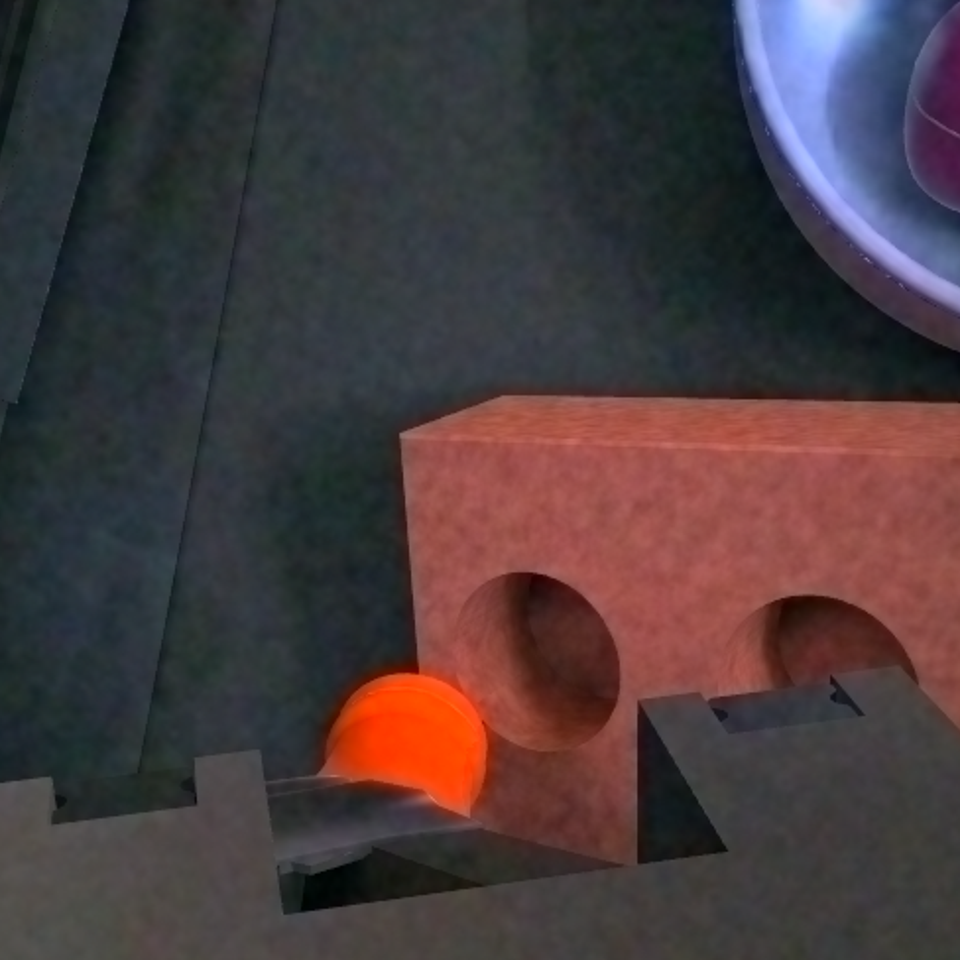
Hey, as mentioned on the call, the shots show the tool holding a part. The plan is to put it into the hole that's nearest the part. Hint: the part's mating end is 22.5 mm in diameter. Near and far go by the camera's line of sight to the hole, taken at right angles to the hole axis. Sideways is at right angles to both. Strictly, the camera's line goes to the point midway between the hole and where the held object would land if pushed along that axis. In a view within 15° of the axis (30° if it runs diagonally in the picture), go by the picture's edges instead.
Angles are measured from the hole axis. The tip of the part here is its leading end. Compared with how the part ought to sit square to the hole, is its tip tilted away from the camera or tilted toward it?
Away from the camera

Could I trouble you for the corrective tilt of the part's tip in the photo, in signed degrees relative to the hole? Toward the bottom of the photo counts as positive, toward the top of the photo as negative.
+19°

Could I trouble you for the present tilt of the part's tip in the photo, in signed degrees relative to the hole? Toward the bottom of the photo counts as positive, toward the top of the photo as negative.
-19°

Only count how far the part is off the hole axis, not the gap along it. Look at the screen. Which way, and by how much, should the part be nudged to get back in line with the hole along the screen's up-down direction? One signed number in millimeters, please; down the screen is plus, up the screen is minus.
+0.7 mm

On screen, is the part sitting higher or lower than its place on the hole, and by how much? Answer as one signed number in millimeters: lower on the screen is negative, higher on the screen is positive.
+0.7 mm

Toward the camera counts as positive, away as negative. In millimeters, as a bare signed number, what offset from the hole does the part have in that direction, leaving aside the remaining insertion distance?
1.6

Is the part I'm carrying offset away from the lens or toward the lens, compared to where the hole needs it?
It's offset toward the lens.
